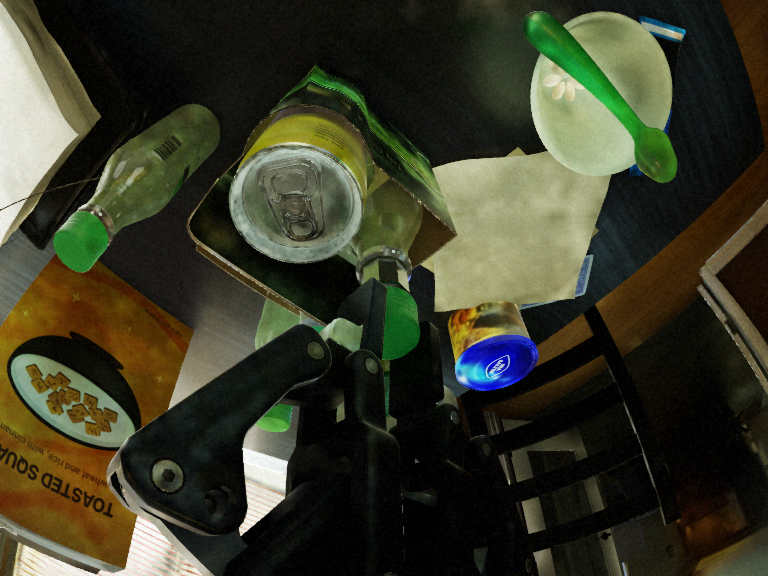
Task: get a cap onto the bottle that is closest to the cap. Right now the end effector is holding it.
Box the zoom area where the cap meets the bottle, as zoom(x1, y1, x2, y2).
zoom(330, 260, 450, 380)
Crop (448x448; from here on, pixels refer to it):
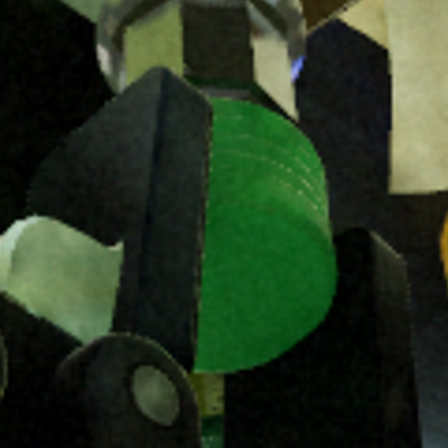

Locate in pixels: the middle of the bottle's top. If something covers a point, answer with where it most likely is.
(207, 142)

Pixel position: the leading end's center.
(208, 183)

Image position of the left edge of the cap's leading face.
(95, 191)

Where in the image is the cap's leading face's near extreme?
(202, 90)

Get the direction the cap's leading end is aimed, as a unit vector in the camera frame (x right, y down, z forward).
[-0.04, -0.56, 0.83]

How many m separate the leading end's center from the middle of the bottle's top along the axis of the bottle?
0.0028 m

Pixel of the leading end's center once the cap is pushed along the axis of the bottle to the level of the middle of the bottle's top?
(207, 166)

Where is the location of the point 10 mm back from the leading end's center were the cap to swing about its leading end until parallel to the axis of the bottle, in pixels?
(212, 250)

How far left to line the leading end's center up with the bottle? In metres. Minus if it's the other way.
-0.0002

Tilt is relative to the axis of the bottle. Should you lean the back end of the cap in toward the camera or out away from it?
away

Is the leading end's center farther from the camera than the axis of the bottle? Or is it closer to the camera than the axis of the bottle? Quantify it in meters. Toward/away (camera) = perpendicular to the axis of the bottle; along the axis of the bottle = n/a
0.0037 m farther

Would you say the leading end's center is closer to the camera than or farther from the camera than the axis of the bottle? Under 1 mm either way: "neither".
Farther
